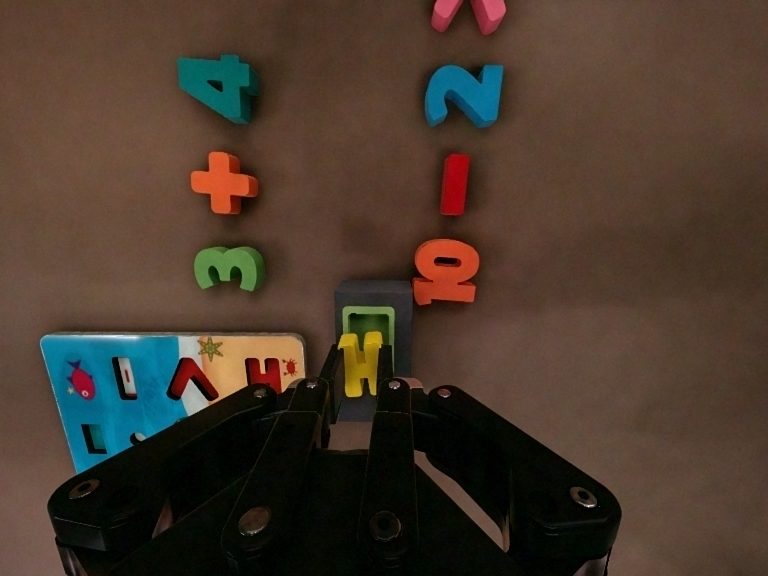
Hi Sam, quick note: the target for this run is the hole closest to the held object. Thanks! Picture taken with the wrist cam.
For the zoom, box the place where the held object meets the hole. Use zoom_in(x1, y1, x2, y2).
zoom_in(280, 280, 440, 440)
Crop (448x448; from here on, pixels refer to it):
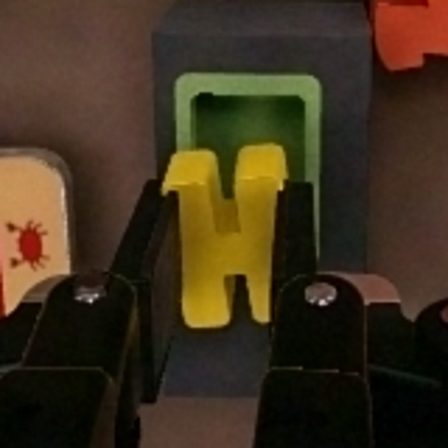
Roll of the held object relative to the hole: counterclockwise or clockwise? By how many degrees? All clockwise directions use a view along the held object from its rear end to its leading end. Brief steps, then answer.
Across its leading end, its midline runs from (182, 221) to (292, 212)
Matched to the hole, that would run from (181, 216) to (292, 218)
So it's rolled about 6° counterclockwise
So: counterclockwise, 6°
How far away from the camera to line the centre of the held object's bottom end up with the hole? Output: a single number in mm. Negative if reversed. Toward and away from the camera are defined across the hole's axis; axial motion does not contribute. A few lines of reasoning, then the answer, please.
Leading end at (237, 217), hole at (248, 171)
Gap along the axis ≈ 3.6 mm
Pushed straight in, it lands at (238, 209)
Its miss has a component of 38.7 px farther from the camera
Scale that way ≈ 4.56 px/mm
Offset = 38.7 / 4.56 = 8.5 mm
So: -8.5
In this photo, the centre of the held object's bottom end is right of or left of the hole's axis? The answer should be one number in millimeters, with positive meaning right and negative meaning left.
-0.5
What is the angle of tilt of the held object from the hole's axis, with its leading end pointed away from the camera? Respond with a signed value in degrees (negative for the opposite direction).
-7
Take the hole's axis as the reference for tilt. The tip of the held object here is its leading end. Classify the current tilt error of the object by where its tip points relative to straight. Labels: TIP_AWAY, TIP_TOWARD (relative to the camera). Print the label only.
TIP_TOWARD
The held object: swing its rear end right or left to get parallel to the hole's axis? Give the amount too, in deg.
left, 1°
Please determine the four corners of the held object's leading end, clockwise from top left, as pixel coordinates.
(169, 151), (283, 141), (300, 279), (194, 287)
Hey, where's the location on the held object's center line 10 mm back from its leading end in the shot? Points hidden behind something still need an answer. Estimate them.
(232, 247)
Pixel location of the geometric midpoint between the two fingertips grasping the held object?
(232, 230)
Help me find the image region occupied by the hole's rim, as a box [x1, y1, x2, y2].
[189, 93, 306, 246]
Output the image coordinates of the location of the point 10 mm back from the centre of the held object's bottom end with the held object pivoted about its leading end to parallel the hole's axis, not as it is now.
(232, 241)
